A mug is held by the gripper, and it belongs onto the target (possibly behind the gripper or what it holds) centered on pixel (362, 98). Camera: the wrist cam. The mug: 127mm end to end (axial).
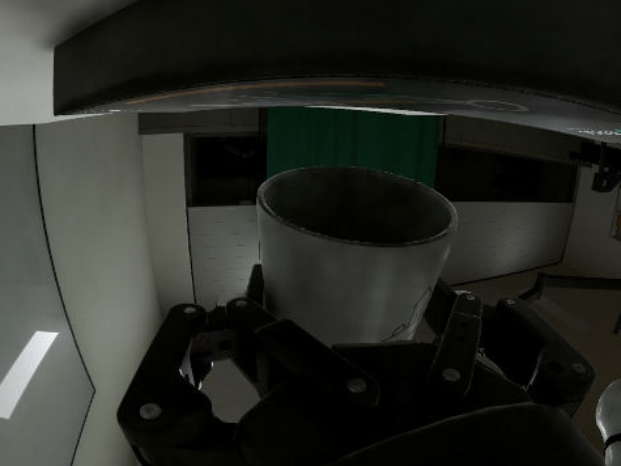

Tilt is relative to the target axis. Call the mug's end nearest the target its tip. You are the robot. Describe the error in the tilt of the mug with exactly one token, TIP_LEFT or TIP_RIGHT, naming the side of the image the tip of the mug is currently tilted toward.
TIP_RIGHT

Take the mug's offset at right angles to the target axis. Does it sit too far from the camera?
Yes.

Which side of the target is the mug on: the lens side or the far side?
the far side

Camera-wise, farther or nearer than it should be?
Farther

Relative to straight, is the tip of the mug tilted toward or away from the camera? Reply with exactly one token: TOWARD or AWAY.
TOWARD
